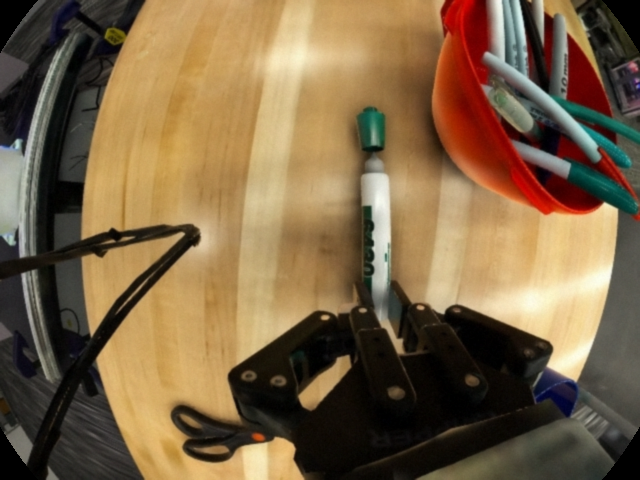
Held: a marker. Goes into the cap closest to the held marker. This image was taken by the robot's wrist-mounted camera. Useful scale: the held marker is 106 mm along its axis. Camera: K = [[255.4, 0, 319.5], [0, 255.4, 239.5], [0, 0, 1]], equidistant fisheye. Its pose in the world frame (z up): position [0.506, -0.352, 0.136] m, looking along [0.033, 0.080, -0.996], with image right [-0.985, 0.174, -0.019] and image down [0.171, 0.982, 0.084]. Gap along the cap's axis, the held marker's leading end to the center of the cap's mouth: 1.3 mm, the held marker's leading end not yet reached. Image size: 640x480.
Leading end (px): [373, 152]
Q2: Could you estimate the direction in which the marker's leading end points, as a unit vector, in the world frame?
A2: [-0.15, -0.99, -0.02]
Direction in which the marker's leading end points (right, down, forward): [-0.02, -1.00, -0.07]
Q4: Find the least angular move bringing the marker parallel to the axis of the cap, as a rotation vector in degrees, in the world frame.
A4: [-1, 0, 0]
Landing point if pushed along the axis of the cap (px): [373, 150]
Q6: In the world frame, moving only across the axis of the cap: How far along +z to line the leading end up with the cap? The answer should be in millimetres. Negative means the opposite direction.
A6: 2.1
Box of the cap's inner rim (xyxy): [361, 146, 383, 151]
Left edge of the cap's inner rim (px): [361, 149]
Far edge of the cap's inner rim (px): [372, 151]
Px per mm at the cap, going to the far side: 0.4
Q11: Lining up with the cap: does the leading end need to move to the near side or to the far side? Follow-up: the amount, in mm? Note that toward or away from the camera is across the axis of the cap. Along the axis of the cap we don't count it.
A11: Unclear from this view: probably between 4.0 mm to the near side and 7.0 mm to the far side. A closer look or another angle would help.
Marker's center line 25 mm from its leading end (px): [375, 190]
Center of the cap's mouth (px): [372, 149]
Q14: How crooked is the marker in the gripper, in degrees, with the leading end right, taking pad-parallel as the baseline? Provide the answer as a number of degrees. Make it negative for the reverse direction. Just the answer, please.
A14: -1
